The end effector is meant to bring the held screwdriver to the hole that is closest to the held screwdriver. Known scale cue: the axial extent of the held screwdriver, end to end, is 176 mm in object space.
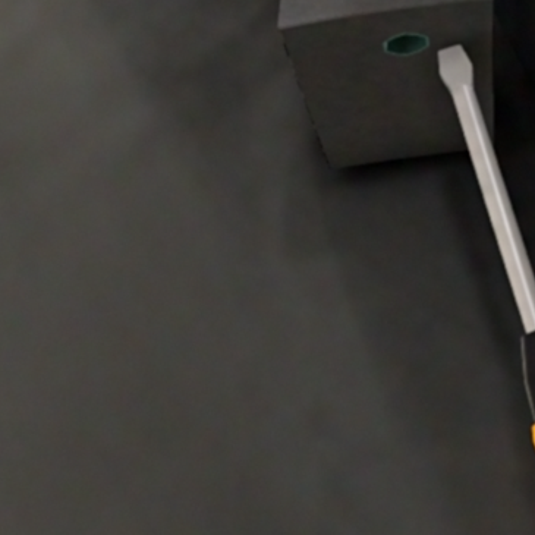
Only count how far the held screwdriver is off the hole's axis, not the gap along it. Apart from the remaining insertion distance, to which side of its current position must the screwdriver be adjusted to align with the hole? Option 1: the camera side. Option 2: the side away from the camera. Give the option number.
1
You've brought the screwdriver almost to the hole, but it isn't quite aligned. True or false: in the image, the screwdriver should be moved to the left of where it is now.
True
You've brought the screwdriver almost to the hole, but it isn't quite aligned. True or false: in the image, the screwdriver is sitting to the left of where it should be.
False
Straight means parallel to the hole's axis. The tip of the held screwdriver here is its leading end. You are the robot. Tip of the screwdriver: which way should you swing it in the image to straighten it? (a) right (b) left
a
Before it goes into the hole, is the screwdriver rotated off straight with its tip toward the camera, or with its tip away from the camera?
It's rotated with its tip toward the camera.
